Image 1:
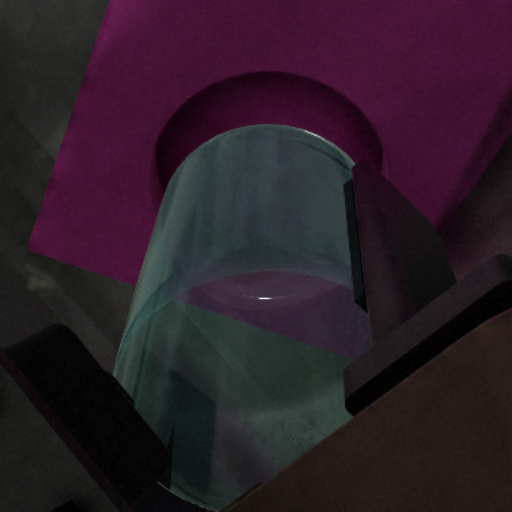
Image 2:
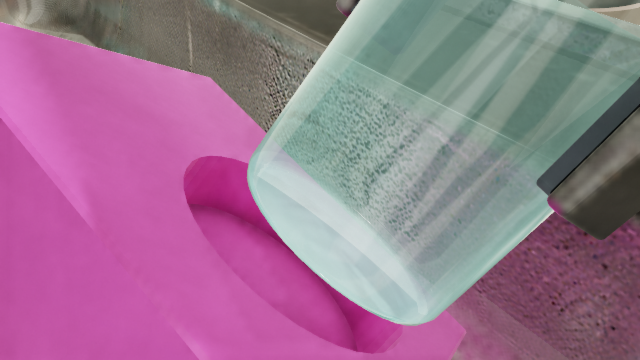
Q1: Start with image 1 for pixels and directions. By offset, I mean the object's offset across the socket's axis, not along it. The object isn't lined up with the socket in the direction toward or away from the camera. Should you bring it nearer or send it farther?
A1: Nearer
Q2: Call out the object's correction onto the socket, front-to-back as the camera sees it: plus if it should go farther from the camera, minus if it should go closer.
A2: -5.5 mm
